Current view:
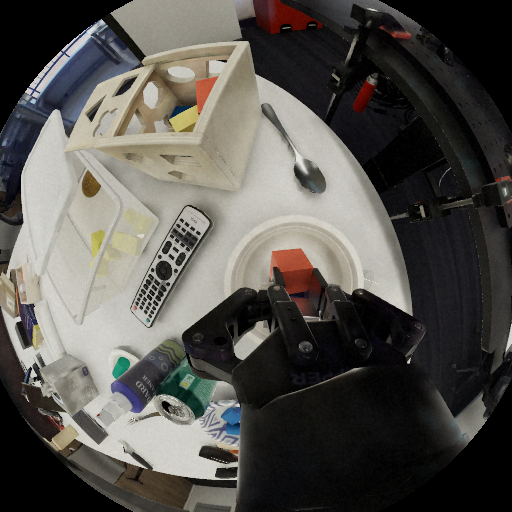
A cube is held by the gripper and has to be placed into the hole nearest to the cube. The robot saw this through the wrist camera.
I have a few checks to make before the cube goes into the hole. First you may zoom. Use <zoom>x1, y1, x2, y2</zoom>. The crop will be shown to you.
<zoom>240, 220, 340, 320</zoom>
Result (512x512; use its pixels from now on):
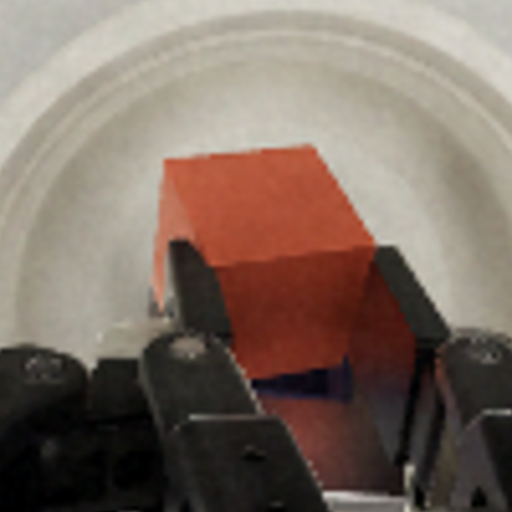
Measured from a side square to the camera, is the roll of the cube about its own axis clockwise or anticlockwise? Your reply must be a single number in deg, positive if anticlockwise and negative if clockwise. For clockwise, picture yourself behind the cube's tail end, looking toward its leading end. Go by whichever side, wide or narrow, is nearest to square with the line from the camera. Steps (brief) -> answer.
Across its leading end, its midline runs from (169, 332) to (314, 311)
Square to the camera, that would run from (168, 308) to (320, 334)
So it's rolled about 26° anticlockwise
Answer: +26
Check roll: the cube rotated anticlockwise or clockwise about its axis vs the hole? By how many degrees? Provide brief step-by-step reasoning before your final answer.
Across its leading end, its midline runs from (169, 332) to (314, 311)
Matched to the hole, that would run from (167, 313) to (320, 329)
So it's rolled about 20° anticlockwise
Answer: 20° anticlockwise
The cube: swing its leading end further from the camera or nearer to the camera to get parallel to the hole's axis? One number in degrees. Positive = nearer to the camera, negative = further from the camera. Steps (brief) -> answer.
If it were straight, the cube would be seen about 49° from end-on
It's seen about 47° from end-on
Its tail end leans 49 - 47 = 2° nearer to the camera, so its leading end points further from the camera
Answer: +2
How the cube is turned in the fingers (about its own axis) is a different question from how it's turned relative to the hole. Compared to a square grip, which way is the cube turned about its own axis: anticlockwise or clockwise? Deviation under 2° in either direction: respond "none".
Anticlockwise
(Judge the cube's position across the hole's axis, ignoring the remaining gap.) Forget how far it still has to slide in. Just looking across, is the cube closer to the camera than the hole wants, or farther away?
closer
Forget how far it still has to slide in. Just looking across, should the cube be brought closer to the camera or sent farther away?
farther away
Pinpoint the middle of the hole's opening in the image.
(263, 334)
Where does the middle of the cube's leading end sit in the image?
(244, 321)
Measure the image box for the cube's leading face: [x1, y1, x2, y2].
[149, 262, 343, 390]
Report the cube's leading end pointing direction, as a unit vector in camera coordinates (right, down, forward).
[-0.02, 0.81, 0.59]
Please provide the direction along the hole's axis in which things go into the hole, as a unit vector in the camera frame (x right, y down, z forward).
[-0.01, 0.83, 0.56]
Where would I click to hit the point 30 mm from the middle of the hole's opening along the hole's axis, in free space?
(284, 207)
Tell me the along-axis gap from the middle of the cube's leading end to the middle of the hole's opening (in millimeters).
4.6
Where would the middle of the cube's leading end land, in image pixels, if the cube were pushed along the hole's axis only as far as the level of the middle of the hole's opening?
(241, 339)
